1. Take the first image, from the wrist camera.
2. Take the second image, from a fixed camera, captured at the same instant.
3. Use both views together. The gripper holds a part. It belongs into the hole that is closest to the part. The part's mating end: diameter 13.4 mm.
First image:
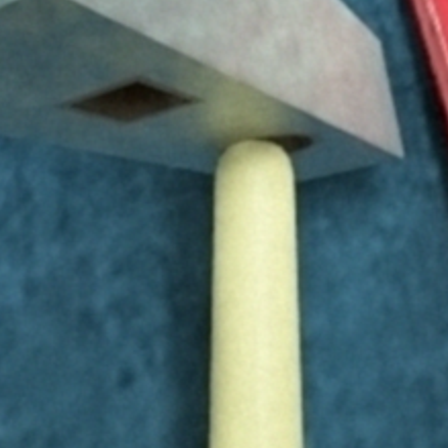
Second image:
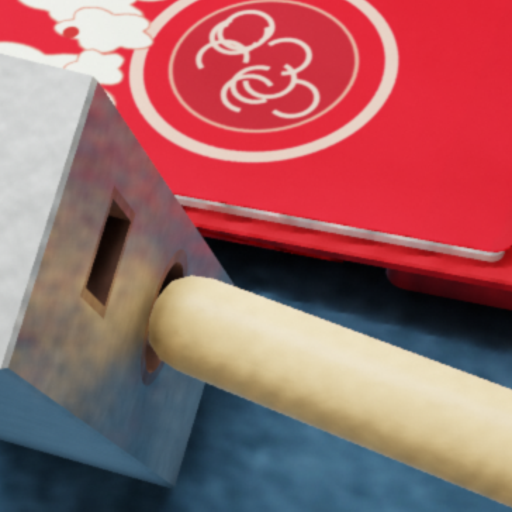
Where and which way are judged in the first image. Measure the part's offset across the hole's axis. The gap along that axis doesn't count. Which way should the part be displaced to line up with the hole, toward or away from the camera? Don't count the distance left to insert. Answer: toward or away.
away
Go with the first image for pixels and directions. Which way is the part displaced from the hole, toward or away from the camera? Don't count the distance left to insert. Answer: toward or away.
toward
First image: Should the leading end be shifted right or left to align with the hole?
right
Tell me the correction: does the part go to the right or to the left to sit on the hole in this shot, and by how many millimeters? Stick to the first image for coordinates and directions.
To the right, 3.1 millimeters
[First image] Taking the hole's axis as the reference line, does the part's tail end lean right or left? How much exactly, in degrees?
left, 7 degrees
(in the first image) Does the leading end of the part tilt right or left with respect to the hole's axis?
right
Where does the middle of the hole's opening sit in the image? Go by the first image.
(272, 147)
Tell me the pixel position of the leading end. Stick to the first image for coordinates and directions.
(254, 142)
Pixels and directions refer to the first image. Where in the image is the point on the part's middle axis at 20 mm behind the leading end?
(255, 260)
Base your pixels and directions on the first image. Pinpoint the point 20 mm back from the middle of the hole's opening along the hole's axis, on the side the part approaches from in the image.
(289, 257)
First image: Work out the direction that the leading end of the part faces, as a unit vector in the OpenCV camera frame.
[-0.01, -0.96, 0.27]
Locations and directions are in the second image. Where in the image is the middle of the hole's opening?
(164, 317)
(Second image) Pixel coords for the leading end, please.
(156, 309)
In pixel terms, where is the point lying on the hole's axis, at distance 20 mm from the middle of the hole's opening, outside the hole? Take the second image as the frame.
(304, 354)
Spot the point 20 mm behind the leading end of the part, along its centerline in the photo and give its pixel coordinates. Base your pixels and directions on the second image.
(292, 362)
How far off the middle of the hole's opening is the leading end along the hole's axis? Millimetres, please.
0.1 mm
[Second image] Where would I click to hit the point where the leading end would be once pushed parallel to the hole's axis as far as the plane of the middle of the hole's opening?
(155, 309)
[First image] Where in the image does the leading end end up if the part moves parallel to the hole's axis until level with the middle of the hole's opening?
(254, 142)
